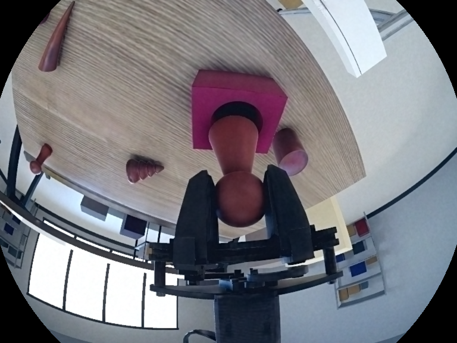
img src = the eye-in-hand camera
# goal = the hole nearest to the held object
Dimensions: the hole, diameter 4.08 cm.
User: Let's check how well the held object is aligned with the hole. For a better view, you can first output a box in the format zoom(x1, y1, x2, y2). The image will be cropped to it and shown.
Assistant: zoom(110, 60, 310, 260)
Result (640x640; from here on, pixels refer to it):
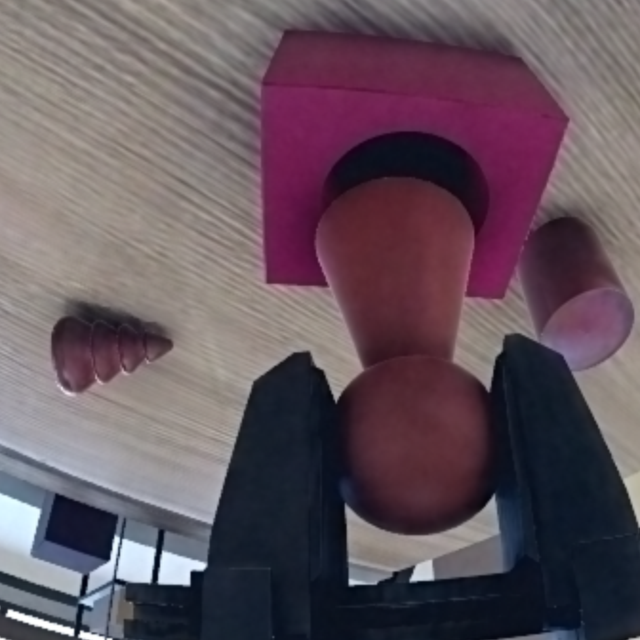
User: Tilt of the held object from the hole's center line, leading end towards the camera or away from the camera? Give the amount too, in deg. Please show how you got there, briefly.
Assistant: If it were straight, the held object would be seen about 38° from end-on
It's seen about 39° from end-on
Its rear end leans 39 - 38 = 1° away from the camera, so its leading end points towards the camera
Answer: 1° towards
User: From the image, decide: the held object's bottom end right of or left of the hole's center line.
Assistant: Left
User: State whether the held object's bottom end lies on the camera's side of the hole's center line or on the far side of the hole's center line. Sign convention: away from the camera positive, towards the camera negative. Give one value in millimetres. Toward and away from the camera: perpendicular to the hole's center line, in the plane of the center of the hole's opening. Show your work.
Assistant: Leading end at (395, 241), hole at (405, 207)
Gap along the axis ≈ 2.5 mm
Pushed straight in, it lands at (394, 235)
Its miss has a component of 26.9 px away from the camera
Scale that way ≈ 3.28 px/mm
Offset = 26.9 / 3.28 = 8.2 mm
Answer: 8.2
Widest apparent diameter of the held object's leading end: 158 px
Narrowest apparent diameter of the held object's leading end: 122 px
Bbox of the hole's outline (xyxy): [320, 131, 489, 270]
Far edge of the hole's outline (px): (411, 270)
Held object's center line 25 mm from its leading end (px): (402, 315)
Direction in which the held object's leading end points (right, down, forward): [-0.04, -0.78, 0.63]
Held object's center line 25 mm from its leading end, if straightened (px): (401, 313)
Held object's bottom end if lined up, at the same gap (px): (406, 213)
